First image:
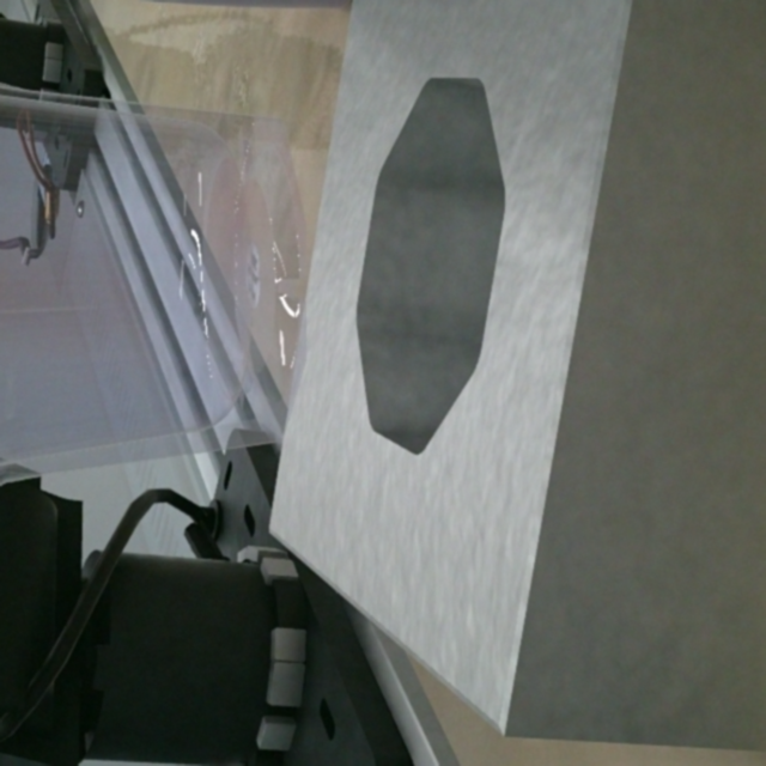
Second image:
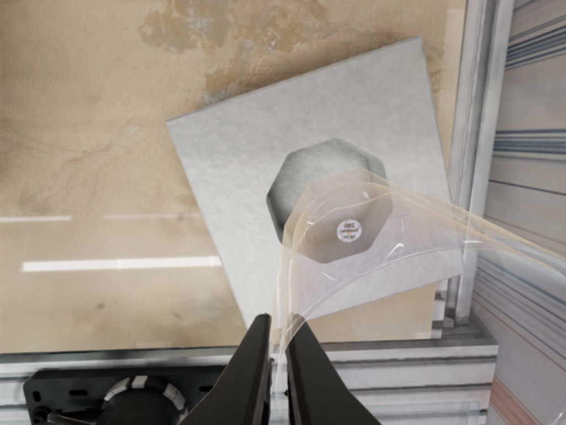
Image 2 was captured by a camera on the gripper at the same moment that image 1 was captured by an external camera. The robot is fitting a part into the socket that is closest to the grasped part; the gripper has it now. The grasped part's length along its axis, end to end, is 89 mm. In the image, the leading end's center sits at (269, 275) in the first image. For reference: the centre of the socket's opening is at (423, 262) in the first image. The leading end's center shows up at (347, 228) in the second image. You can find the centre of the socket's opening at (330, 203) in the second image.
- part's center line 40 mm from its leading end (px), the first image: (57, 279)
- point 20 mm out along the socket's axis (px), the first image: (327, 248)
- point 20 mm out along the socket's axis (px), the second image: (337, 211)
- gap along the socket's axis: 31.1 mm
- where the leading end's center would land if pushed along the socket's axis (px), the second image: (335, 213)
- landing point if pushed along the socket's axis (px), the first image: (420, 296)

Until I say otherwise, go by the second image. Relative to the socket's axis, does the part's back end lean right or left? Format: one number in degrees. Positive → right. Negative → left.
0

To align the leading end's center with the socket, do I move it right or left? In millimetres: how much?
left, 3.5 mm

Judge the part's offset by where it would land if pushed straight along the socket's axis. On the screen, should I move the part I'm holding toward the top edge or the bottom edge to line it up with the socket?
top

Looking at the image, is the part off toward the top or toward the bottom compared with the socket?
It's off toward the bottom of the image.

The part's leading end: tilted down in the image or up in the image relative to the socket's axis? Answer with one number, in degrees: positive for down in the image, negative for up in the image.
-9

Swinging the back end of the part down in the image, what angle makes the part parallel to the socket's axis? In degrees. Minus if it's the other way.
-9

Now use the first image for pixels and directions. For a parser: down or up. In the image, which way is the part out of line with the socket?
down
